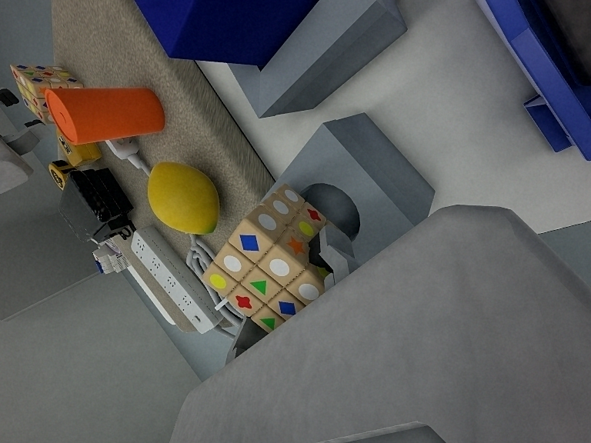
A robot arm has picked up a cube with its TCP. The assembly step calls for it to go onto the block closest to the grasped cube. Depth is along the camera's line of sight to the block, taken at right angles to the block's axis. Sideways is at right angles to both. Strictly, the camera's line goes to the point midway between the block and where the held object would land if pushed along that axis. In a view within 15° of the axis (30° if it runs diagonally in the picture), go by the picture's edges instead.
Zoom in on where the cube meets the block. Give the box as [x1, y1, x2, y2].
[230, 60, 550, 380]
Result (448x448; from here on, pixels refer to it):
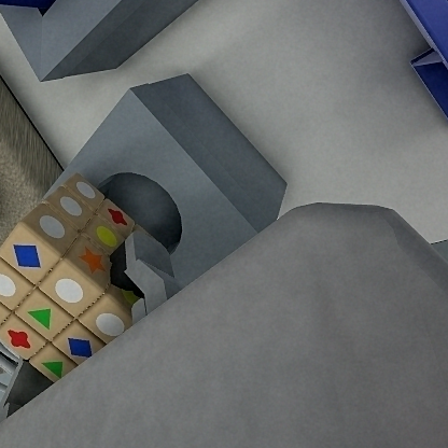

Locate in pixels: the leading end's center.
(88, 244)

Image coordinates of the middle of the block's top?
(132, 220)

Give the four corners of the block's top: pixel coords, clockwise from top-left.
(129, 87), (271, 248), (135, 315), (38, 202)

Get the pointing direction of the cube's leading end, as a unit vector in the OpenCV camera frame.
[0.30, -0.44, 0.85]

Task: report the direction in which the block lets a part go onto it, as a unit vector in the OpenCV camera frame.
[0.53, -0.43, 0.73]

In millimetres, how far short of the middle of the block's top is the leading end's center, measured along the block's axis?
17.0 mm

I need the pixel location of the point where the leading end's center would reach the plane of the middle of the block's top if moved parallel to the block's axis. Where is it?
(104, 230)

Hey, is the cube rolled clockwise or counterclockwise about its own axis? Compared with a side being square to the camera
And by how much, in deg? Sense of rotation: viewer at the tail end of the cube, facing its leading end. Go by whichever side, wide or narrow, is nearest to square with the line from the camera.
clockwise, 9.2°

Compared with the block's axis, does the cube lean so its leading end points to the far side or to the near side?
far side

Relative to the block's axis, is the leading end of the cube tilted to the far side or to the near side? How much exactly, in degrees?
far side, 11.2°

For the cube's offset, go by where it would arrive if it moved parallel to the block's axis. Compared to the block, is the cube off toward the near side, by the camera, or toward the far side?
Toward the far side, 19.1 mm.

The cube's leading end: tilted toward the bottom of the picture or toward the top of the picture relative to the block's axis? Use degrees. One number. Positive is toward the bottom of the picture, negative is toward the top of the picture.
-9.7

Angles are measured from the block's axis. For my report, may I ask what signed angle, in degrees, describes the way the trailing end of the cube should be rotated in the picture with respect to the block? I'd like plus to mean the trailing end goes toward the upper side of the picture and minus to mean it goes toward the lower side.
+9.7°

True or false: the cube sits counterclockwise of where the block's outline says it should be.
True.

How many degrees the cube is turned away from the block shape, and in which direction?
4.0° counterclockwise
